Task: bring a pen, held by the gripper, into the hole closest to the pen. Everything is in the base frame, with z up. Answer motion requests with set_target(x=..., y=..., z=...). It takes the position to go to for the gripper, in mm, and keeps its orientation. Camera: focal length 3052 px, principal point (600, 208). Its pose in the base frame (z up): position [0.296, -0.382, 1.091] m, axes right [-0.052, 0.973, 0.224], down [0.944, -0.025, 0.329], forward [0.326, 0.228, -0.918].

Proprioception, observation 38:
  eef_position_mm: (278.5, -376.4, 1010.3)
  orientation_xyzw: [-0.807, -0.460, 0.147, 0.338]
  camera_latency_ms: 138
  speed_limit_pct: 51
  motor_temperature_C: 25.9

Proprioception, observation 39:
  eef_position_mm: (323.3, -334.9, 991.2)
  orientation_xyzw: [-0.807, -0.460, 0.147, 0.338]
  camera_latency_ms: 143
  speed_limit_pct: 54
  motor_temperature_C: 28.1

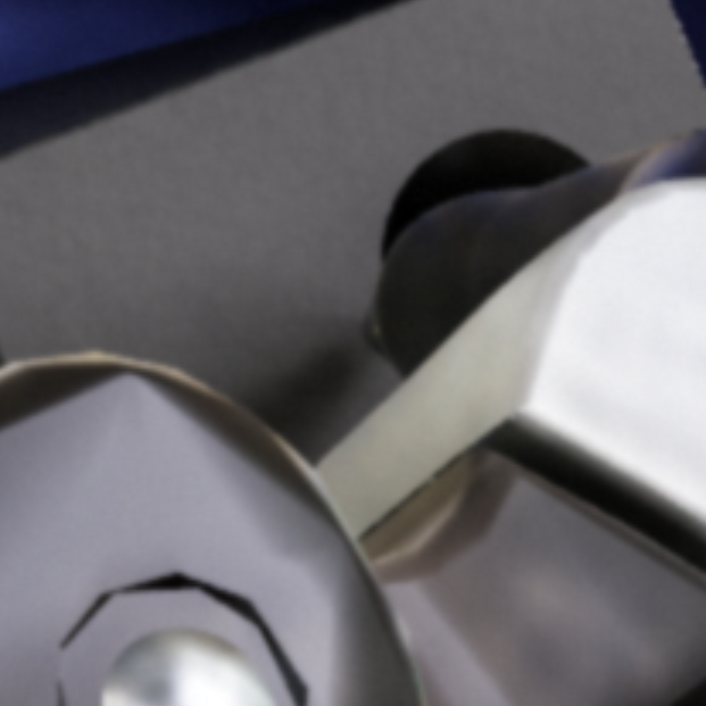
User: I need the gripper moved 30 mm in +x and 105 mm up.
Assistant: set_target(x=353.3, y=-334.9, z=1096.2)

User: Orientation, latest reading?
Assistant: [-0.807, -0.460, 0.147, 0.338]
